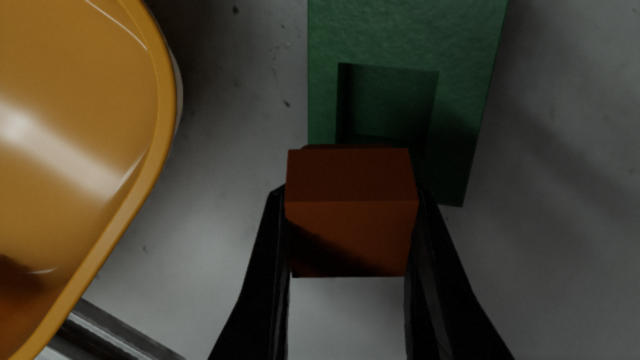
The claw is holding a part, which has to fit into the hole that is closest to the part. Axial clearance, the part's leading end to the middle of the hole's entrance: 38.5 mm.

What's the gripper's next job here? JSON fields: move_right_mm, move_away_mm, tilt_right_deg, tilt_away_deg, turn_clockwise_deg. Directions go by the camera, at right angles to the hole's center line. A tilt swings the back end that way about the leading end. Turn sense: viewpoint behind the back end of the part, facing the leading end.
{"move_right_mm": 5.5, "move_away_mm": -5.2, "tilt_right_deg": -15, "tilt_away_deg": -9, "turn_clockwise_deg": 0}

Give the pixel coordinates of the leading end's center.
[345, 177]

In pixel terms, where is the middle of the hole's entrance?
[383, 112]

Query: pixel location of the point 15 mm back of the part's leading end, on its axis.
[348, 216]

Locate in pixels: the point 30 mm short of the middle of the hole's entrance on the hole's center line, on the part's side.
[372, 154]

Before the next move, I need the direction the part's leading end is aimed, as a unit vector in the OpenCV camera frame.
[0.00, -0.71, 0.71]

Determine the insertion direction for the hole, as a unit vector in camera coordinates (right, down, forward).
[0.22, -0.53, 0.82]

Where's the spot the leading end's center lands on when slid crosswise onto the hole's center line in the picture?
[368, 168]

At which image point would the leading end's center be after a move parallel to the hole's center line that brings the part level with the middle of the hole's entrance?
[364, 121]

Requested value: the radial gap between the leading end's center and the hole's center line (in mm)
7.5
